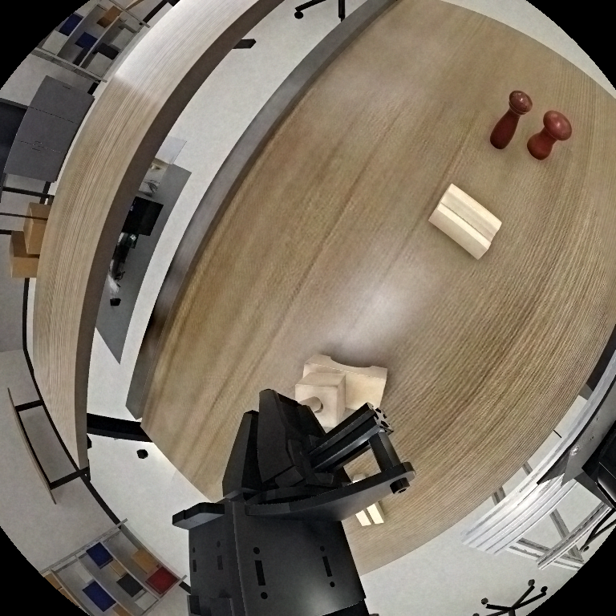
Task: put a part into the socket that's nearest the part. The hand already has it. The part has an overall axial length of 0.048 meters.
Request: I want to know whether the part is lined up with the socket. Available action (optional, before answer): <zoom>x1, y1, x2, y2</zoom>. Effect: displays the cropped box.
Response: <zoom>280, 350, 380, 450</zoom>
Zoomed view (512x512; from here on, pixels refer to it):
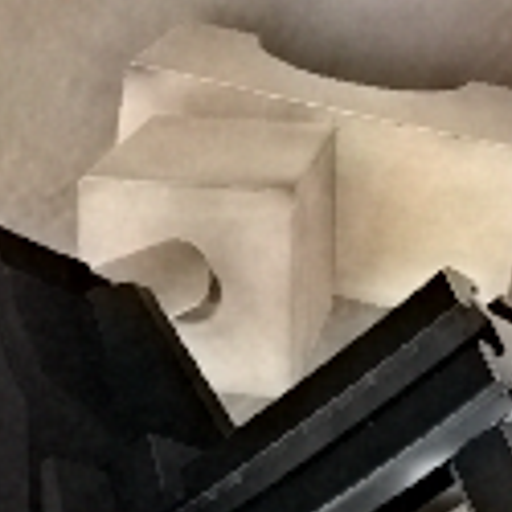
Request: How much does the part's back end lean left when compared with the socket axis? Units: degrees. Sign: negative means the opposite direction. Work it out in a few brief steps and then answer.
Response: Leading end at (178, 274)
10 mm back along its center line: (142, 289)
If it were straight, that would be at (153, 306)
The difference has a component of 11.6 px left
At about 8.13 px/mm, that's 11.6 / 8.13 = 1.4 mm
Its back end leans asin(1.4 / 10) = 8° that way, so its leading end points right
Answer: 8
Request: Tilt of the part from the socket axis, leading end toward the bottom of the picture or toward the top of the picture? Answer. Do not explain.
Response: Down
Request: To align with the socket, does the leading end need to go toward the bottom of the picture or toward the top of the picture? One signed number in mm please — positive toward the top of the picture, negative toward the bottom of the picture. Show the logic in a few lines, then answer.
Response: Leading end at (178, 274), socket at (184, 291)
Gap along the axis ≈ 5.6 mm
Pushed straight in, it lands at (191, 257)
Its miss has a component of 34.6 px toward the top of the picture
Scale that way ≈ 6.93 px/mm
Offset = 34.6 / 6.93 = 5.0 mm
Answer: -5.0
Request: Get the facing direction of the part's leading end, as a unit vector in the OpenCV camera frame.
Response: [0.45, 0.14, 0.88]
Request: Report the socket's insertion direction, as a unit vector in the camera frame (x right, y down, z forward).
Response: [0.32, -0.05, 0.95]
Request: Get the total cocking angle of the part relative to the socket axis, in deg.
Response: 13
